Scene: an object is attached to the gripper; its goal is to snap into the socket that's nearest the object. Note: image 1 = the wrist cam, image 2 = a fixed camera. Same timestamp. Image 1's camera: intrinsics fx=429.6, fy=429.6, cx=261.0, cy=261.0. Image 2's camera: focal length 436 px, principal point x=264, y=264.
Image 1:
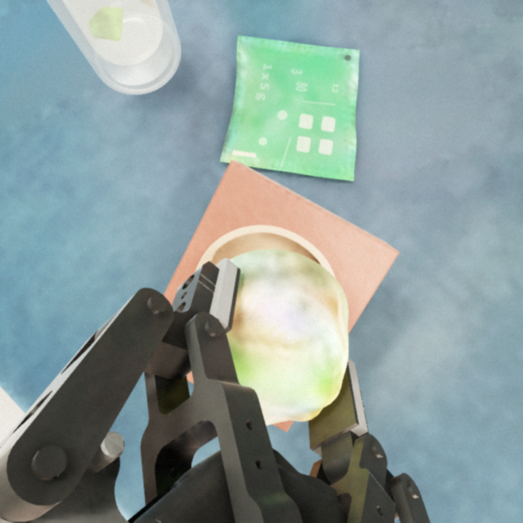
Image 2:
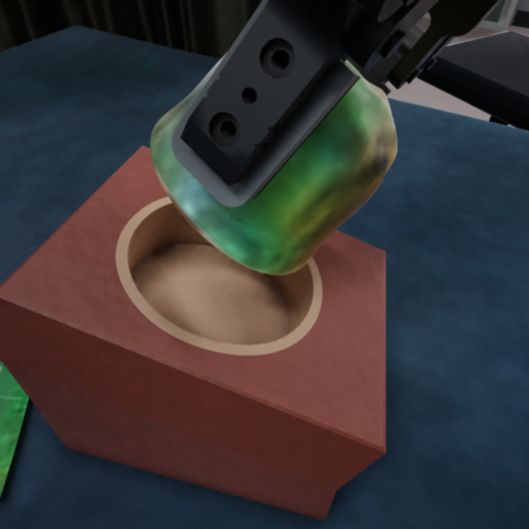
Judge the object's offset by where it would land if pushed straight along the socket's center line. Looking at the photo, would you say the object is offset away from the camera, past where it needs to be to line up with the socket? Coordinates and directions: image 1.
No

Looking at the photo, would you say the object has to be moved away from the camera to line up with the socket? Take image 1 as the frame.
Yes

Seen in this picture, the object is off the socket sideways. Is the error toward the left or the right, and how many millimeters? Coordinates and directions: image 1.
Toward the right, 5.7 mm

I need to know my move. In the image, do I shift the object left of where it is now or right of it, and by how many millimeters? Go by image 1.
Left of it, 5.7 mm

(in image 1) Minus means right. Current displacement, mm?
-5.7 mm

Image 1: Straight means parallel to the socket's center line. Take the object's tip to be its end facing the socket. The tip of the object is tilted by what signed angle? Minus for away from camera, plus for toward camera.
+23.0°
